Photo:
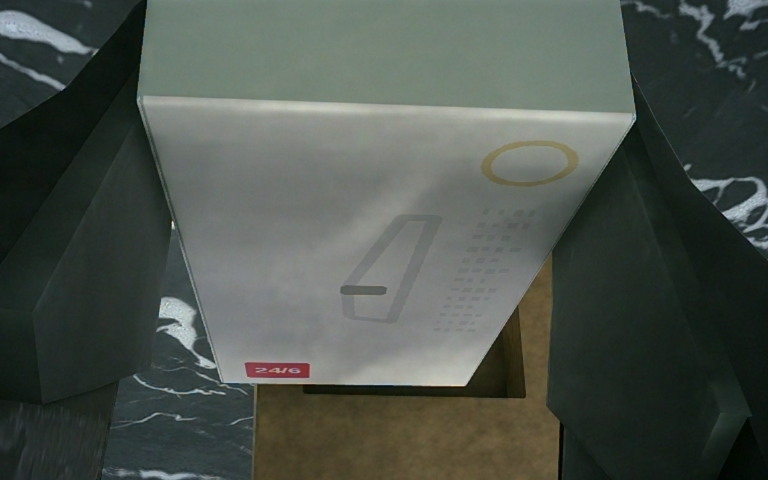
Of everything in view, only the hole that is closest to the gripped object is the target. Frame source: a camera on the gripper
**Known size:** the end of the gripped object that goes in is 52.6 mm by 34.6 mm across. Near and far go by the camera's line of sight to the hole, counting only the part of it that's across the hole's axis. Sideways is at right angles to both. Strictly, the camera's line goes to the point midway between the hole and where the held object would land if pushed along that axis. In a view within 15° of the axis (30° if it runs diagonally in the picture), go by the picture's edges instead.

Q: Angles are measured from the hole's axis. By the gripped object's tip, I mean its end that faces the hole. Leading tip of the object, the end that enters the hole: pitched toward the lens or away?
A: Away

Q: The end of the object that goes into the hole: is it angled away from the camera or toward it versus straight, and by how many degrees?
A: Away from the camera, 2°

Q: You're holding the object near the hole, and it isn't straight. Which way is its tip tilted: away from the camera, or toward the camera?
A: away

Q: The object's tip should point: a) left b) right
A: a

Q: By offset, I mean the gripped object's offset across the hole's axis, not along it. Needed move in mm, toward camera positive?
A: -9.8 mm

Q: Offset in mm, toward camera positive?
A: 9.8 mm

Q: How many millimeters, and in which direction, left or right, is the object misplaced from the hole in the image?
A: 16.0 mm, left

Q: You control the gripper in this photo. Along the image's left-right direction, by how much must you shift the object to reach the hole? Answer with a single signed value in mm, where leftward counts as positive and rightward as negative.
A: -16.0 mm

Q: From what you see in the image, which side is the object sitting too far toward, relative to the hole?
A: The left
